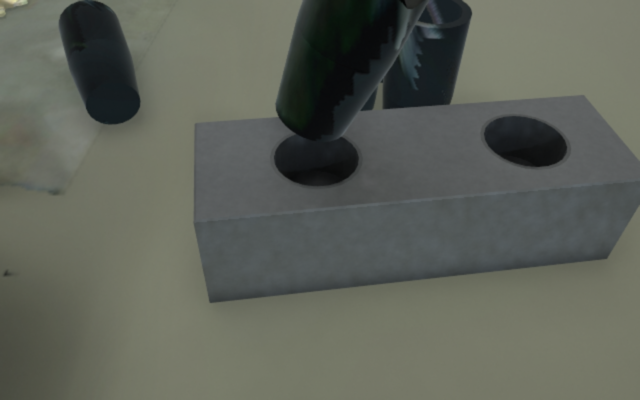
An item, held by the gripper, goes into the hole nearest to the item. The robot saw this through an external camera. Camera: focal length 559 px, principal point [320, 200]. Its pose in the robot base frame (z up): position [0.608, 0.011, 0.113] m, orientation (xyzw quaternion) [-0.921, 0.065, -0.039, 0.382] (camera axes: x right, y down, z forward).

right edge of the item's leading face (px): [347, 123]
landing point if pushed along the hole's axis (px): [311, 153]
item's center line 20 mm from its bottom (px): [341, 49]
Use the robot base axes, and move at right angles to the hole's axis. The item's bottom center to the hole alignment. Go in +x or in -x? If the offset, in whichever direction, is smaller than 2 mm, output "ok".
ok
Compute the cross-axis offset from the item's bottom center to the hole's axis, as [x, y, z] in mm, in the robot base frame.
[1.2, -1.5, 0.0]
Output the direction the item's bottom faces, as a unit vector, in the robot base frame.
[-0.30, 0.14, -0.94]
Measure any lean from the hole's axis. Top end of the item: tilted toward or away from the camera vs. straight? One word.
toward
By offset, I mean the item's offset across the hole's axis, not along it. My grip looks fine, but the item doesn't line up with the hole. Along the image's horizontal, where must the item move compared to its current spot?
To the right of it.
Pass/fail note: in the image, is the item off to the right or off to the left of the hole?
Off to the left
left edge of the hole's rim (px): [273, 156]
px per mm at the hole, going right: 3.8
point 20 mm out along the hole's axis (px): [317, 92]
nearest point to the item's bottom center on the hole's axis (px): [317, 117]
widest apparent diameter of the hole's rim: 85 px
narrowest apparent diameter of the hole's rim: 55 px
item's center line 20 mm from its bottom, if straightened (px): [312, 40]
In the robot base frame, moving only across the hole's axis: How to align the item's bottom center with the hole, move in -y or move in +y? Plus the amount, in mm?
1.5 mm -y
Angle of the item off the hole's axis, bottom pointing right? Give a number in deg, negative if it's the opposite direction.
-18
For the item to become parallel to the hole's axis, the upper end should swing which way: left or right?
left
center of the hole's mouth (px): [316, 157]
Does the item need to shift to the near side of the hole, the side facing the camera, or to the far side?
near
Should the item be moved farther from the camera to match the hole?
No
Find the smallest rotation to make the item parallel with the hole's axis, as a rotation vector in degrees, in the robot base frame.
[-8, -17, 0]
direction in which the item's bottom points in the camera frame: [-0.34, 0.60, 0.73]
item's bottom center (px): [311, 113]
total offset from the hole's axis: 1.9 mm
